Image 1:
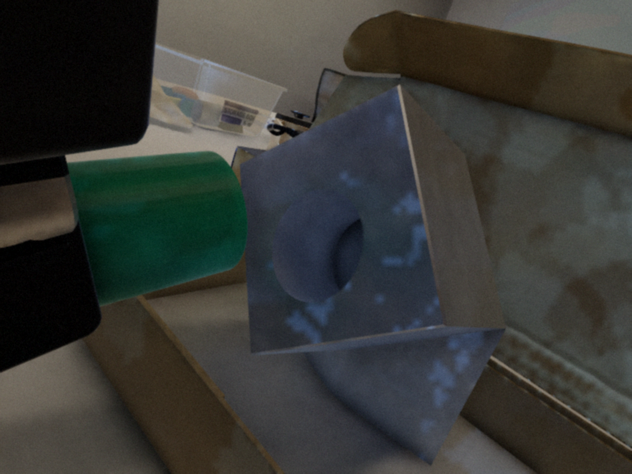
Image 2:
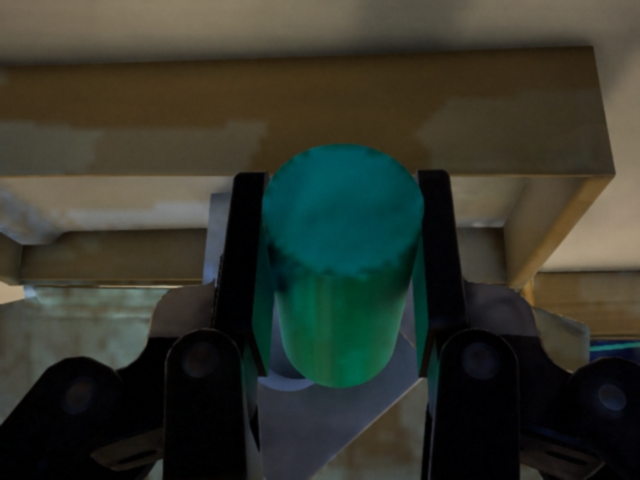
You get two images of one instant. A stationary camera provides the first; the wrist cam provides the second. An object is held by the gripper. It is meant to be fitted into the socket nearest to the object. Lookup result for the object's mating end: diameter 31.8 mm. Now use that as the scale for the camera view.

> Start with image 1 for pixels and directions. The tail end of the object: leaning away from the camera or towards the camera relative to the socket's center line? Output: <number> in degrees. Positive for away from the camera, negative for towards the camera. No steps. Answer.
9

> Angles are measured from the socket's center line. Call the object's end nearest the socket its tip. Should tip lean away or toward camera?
away

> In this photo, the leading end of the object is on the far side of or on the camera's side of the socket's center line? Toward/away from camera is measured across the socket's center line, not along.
Far side

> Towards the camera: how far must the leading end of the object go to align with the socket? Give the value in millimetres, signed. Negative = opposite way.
16.7

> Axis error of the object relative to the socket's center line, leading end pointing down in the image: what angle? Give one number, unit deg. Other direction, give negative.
-24

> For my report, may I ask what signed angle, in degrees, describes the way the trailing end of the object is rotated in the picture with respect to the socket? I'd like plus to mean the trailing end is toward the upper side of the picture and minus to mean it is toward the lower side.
-24°
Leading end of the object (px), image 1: [217, 211]
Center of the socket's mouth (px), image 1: [314, 244]
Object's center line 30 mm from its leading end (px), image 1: [95, 233]
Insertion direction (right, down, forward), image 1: [0.59, 0.18, 0.79]
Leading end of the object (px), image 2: [338, 331]
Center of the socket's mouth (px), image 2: [287, 337]
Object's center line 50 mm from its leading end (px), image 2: [342, 232]
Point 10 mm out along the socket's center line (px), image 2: [283, 338]
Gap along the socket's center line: 23.1 mm
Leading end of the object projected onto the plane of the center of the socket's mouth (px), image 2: [340, 329]
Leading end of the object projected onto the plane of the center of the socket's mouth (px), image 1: [274, 228]

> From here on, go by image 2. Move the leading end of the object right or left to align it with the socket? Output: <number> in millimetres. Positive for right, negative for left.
-16.6

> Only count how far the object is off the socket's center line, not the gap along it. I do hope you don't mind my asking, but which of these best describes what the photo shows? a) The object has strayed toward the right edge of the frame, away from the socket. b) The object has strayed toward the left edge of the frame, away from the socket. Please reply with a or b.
a
